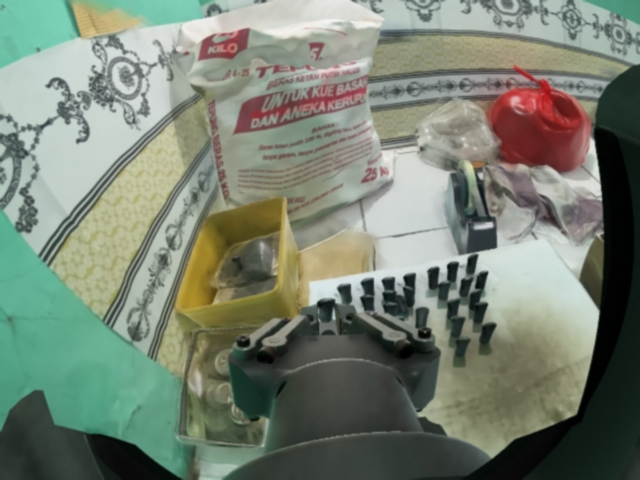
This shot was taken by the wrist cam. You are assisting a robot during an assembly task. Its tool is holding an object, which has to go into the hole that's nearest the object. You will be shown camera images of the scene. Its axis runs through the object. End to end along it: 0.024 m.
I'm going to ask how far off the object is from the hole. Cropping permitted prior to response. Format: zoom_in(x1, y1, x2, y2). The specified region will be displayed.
zoom_in(270, 270, 370, 370)
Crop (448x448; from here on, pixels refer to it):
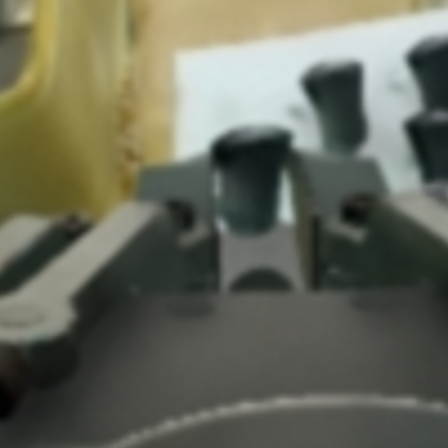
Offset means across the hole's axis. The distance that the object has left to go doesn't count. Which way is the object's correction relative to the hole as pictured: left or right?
Left
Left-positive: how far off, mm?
-4 mm
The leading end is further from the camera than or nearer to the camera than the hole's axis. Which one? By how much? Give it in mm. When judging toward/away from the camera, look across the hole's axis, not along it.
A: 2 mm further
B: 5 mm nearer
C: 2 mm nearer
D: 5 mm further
D
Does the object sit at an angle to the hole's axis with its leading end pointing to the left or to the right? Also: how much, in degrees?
left, 12°
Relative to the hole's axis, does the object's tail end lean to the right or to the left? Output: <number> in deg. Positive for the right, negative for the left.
+12
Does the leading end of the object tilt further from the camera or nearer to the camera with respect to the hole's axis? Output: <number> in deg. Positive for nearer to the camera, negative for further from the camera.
-4
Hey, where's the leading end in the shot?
[249, 212]
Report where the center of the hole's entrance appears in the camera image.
[258, 297]
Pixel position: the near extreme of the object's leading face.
[259, 237]
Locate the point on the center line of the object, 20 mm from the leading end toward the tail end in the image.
[251, 149]
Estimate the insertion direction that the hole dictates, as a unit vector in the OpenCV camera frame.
[0.21, 0.72, 0.66]
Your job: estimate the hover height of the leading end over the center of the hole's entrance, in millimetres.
21 mm
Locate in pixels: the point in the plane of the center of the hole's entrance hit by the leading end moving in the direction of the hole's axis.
[270, 267]
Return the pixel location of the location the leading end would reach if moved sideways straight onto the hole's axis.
[236, 244]
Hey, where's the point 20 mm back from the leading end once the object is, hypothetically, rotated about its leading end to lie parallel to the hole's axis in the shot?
[225, 151]
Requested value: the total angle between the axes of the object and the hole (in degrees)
12°
